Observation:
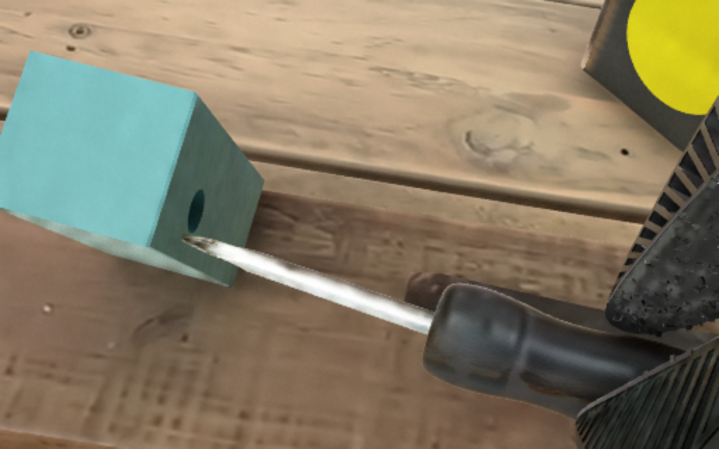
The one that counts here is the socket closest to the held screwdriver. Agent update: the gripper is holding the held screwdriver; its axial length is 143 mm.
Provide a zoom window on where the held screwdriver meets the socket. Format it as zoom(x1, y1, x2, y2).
zoom(130, 130, 360, 360)
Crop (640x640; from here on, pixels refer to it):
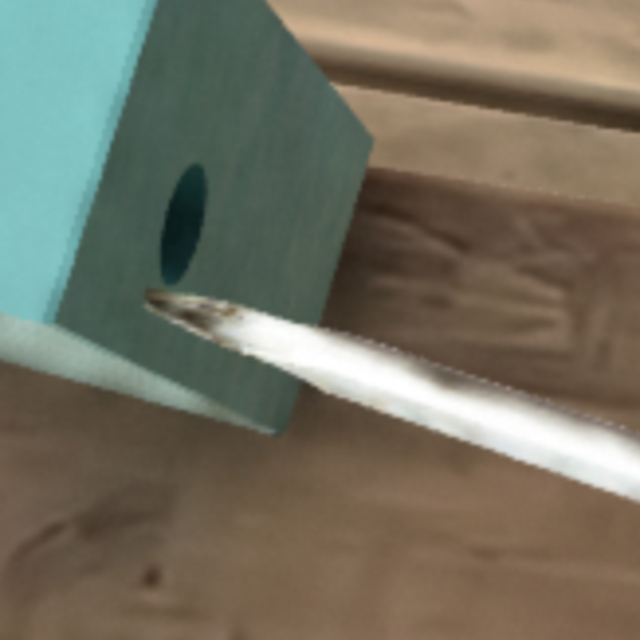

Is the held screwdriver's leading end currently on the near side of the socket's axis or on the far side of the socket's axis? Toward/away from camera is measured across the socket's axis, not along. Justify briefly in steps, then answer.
Leading end at (144,297), socket at (183,225)
Gap along the axis ≈ 0.8 mm
Pushed straight in, it lands at (134,294)
Its miss has a component of 28.6 px to the near side
Scale that way ≈ 4.14 px/mm
Offset = 28.6 / 4.14 = 6.9 mm
=> Near side

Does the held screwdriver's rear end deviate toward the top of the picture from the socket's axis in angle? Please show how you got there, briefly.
Leading end at (144,297)
30 mm back along its center line: (536,434)
If it were straight, that would be at (550,406)
The difference has a component of 29.9 px toward the bottom of the picture
At about 14.42 px/mm, that's 29.9 / 14.42 = 2.1 mm
Its rear end leans asin(2.1 / 30) = 4° that way, so its leading end points toward the top of the picture
=> No

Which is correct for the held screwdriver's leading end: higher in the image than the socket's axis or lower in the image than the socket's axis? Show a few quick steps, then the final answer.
Leading end at (144,297), socket at (183,225)
Gap along the axis ≈ 0.8 mm
Pushed straight in, it lands at (134,294)
Its miss has a component of 80.0 px toward the bottom of the picture
Scale that way ≈ 13.75 px/mm
Offset = 80.0 / 13.75 = 5.8 mm
=> Lower

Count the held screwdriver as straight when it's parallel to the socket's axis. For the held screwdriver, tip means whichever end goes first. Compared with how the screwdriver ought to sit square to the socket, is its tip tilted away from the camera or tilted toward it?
Away from the camera
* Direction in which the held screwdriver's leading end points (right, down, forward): [-0.93, -0.31, 0.18]
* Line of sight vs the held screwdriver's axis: 69°
